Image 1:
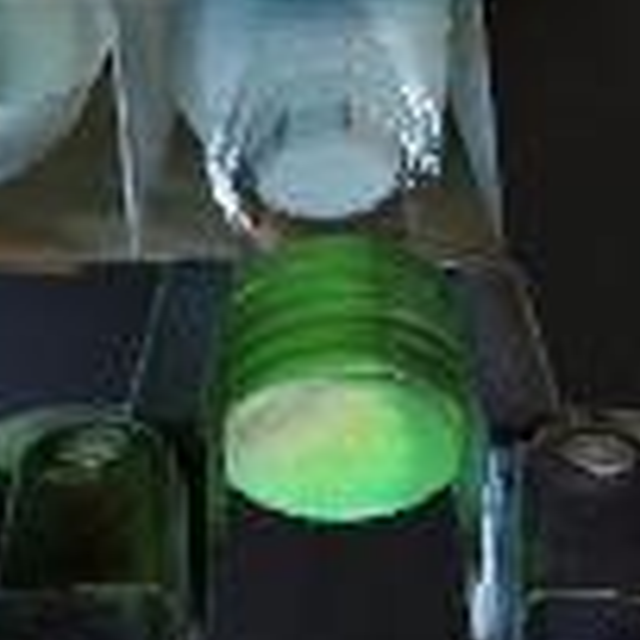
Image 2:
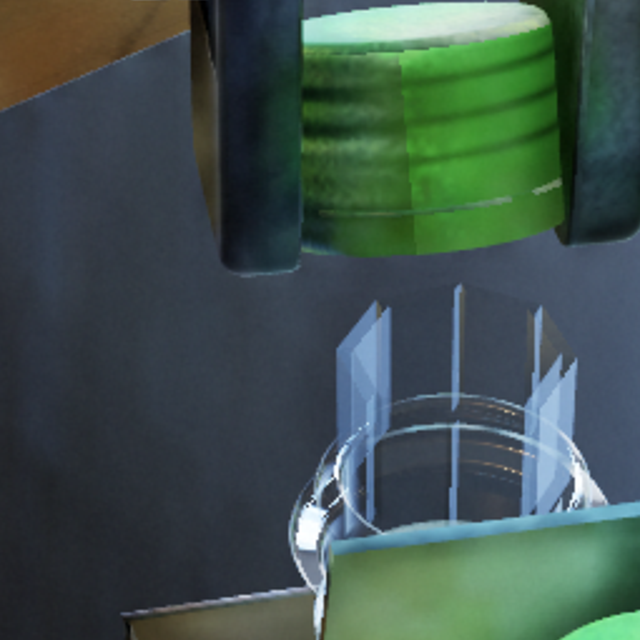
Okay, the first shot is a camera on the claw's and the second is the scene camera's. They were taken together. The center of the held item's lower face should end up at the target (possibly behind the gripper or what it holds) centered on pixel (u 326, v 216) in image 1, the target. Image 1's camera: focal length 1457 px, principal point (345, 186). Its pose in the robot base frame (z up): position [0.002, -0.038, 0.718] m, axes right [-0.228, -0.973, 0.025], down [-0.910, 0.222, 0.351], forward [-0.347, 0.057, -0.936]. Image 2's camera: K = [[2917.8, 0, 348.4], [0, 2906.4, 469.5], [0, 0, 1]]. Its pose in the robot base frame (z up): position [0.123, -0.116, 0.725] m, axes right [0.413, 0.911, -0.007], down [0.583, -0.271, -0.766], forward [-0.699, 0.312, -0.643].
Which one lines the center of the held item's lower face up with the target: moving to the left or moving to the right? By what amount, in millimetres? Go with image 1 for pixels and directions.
left, 0.8 mm
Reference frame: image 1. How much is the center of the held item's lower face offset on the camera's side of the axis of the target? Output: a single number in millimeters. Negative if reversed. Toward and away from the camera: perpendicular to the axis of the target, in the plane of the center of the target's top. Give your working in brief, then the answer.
Image 1: leading end at (338, 316), target at (326, 216)
Image 2: leading end at (423, 224), target at (455, 352)
Let g be the gap along the axis, d the offset away from image 1's camera, and s the offset to the right in image 1
s ≈ 0.8 mm
In image 1 it looks 10.7 mm out along the axis: 0.37 g + 0.93 d - 0.01 s = 10.7
In image 2 it looks 11.1 mm out along the axis: 0.79 g + 0.59 d - 0.16 s = 11.1
Solving: g = 8.0 mm, d = 8.3 mm
Answer: -8.3
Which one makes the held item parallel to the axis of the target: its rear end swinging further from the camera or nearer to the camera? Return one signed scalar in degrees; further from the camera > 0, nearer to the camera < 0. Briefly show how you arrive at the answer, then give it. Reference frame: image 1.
If it were straight, the held item would be seen about 26° from end-on
It's seen about 50° from end-on
Its rear end leans 50 - 26 = 24° further from the camera, so its leading end points nearer to the camera
Answer: -24
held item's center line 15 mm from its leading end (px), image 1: (342, 432)
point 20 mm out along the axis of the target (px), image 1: (329, 292)
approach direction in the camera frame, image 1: [-0.02, -0.35, 0.94]
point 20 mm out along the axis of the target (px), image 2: (459, 160)
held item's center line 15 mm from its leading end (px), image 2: (408, 52)
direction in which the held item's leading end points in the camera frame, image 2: [0.09, 0.96, 0.28]
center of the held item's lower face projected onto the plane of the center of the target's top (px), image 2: (422, 298)
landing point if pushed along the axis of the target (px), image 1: (337, 285)
